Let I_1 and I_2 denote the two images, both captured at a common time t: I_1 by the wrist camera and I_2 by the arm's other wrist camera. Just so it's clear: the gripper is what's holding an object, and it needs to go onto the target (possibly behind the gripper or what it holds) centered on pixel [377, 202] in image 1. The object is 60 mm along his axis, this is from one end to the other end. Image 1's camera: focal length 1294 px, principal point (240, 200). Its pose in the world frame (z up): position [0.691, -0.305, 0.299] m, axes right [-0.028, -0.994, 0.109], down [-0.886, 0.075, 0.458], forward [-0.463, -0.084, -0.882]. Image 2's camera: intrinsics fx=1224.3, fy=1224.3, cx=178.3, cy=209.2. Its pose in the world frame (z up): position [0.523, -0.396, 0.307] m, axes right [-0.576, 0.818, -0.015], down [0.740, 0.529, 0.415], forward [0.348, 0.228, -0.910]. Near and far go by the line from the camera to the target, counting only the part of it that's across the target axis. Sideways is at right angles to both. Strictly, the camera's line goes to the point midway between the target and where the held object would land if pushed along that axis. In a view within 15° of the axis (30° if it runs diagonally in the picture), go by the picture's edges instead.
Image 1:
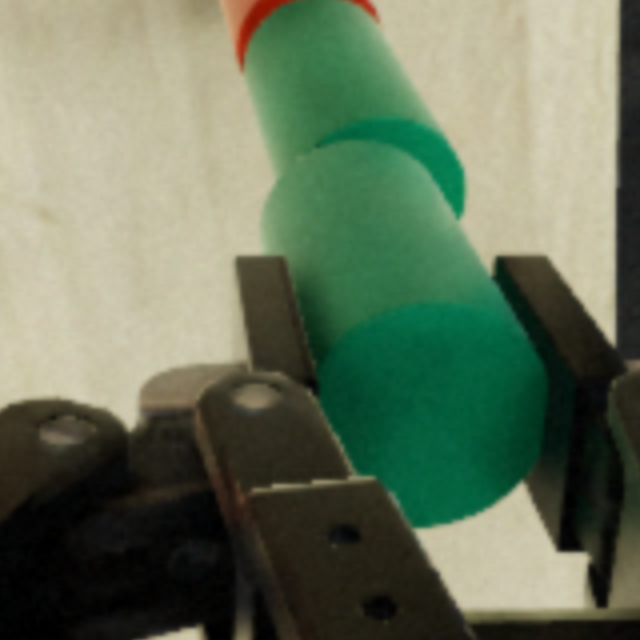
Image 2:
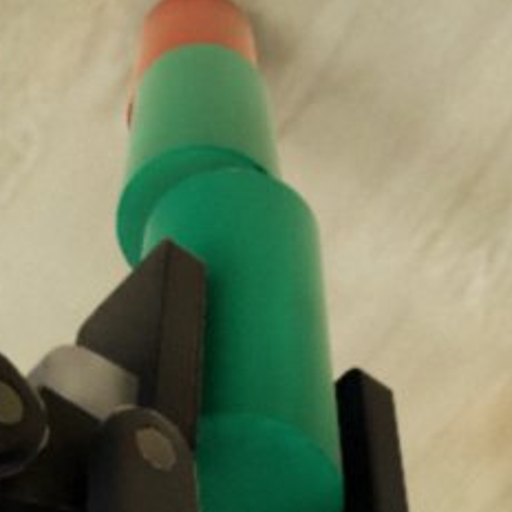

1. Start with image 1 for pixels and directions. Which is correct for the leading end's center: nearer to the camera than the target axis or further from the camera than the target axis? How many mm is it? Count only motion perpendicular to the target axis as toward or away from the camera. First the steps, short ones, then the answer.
Image 1: leading end at (352, 228), target at (377, 202)
Image 2: leading end at (232, 243), target at (202, 227)
Let g be the gap along the axis, d the offset away from image 1's camera, and s the offset to the right in image 1
s ≈ -5.1 mm
In image 1 it looks 2.1 mm out along the axis: 0.5 g + 0.86 d + 0.02 s = 2.1
In image 2 it looks 2.7 mm out along the axis: 0.43 g - 0.87 d - 0.24 s = 2.7
Solving: g = 4.0 mm, d = 0.3 mm
Final answer: further, 0.3 mm

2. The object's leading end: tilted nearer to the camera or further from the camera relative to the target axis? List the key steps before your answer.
If it were straight, the object would be seen about 31° from end-on
It's seen about 23° from end-on
Its tail end leans 31 - 23 = 8° nearer to the camera, so its leading end points further from the camera
Final answer: further
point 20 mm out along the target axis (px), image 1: (404, 266)
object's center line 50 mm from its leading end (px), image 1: (411, 381)
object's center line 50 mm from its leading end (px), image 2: (228, 451)
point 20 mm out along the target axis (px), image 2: (202, 283)
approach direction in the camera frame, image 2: [0.02, -0.42, 0.91]
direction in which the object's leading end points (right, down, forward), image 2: [0.05, -0.53, 0.85]
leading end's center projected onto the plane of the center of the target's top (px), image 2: (231, 233)
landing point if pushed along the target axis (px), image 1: (347, 216)

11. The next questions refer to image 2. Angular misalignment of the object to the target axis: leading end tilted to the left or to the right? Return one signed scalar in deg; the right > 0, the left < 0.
+2

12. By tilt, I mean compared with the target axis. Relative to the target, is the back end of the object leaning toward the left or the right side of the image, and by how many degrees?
Toward the left side, 2 degrees
